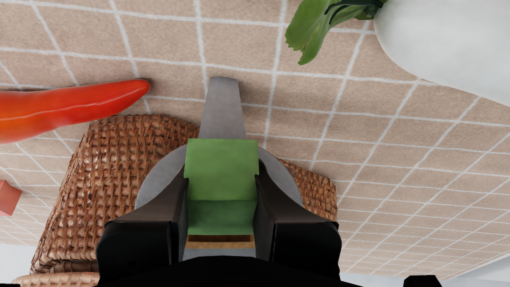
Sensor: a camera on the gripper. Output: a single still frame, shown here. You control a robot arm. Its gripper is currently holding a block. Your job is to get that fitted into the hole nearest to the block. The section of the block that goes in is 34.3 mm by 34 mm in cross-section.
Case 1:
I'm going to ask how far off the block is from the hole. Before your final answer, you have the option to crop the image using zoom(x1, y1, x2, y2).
zoom(160, 130, 290, 260)
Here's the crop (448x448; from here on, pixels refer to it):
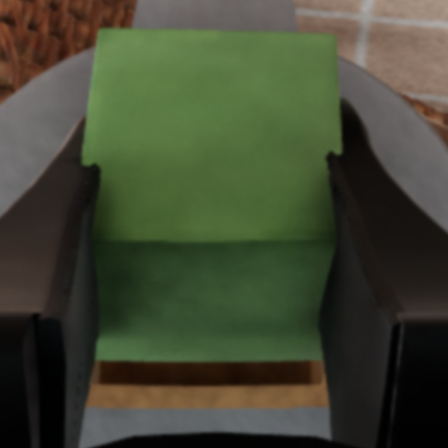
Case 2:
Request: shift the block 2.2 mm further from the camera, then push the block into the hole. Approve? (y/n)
No. Swing the block's back end 10° nearer to the camera, pivoting on its leading end. Then make that move, and slide it straight in.
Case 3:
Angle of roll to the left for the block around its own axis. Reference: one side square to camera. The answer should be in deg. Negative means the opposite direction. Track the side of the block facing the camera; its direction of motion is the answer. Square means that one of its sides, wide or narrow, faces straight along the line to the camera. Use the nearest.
1
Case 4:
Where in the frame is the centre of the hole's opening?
[210, 272]
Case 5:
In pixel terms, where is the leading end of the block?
[214, 261]
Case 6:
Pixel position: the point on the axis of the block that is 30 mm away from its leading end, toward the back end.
[214, 146]
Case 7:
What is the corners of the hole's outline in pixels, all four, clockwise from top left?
[103, 167], [319, 171], [325, 386], [88, 385]
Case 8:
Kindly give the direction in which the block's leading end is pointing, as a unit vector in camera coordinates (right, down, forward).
[-0.07, 0.64, 0.76]
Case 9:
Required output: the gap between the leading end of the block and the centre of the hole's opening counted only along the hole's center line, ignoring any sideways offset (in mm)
10.9 mm
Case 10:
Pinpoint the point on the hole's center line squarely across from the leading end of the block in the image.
[211, 247]
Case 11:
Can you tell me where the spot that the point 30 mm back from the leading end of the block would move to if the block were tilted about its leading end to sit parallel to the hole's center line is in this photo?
[218, 179]
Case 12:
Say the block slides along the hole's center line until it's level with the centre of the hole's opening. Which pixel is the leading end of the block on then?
[213, 285]
